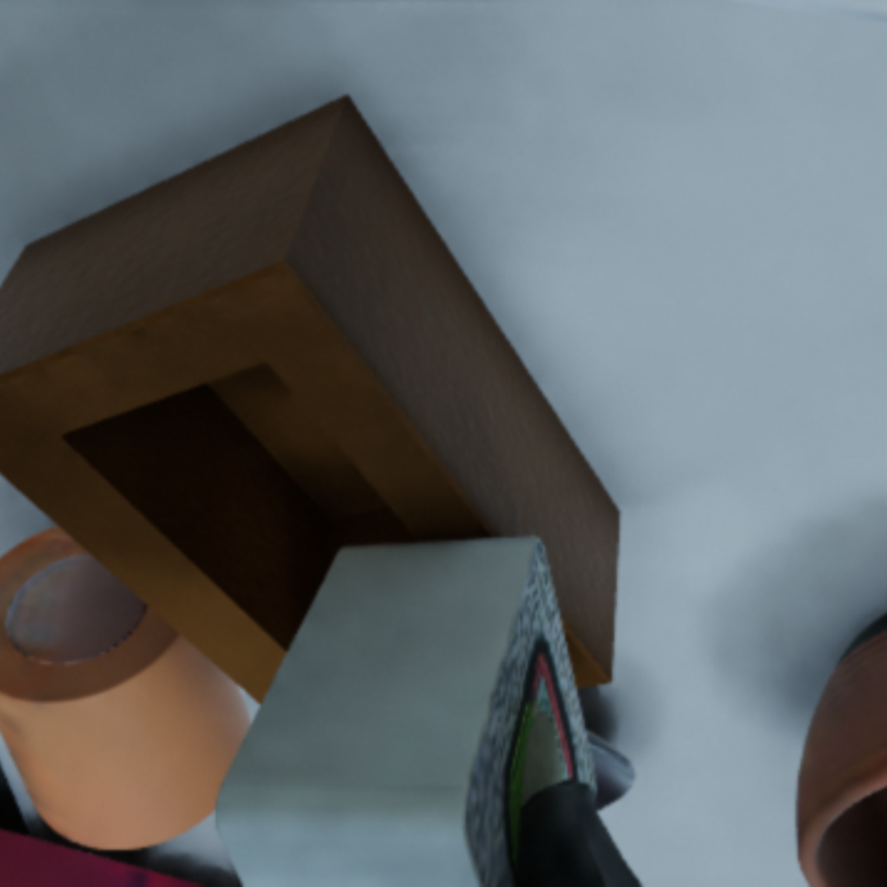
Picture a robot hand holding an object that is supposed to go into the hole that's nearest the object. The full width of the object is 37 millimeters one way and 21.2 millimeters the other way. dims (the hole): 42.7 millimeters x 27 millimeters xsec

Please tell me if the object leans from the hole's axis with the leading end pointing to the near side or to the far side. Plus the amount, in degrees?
12.8° to the far side
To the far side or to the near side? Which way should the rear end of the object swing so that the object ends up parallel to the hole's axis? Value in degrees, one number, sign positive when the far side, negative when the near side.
+12.8
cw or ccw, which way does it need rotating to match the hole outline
ccw
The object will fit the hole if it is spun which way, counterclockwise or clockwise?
counterclockwise
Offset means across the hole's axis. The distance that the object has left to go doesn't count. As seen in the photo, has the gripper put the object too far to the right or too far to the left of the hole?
It has put it too far to the right.
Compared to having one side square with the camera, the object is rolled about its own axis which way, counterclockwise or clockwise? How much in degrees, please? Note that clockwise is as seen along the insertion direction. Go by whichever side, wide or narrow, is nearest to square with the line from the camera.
24.6° counterclockwise
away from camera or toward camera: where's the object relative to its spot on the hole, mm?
away from camera, 9 mm
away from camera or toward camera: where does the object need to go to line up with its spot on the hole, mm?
toward camera, 9 mm
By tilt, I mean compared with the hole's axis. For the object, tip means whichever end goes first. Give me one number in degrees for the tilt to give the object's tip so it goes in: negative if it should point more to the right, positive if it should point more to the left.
+7.5°
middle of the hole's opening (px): [282, 532]
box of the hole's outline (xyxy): [58, 361, 484, 659]
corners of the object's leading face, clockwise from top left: [346, 537], [540, 527], [598, 783], [425, 780]
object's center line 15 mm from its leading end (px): [446, 767]
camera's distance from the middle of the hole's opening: 12.7 cm
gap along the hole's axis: 6 mm
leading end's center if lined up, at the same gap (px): [269, 575]
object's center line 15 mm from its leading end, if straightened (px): [459, 791]
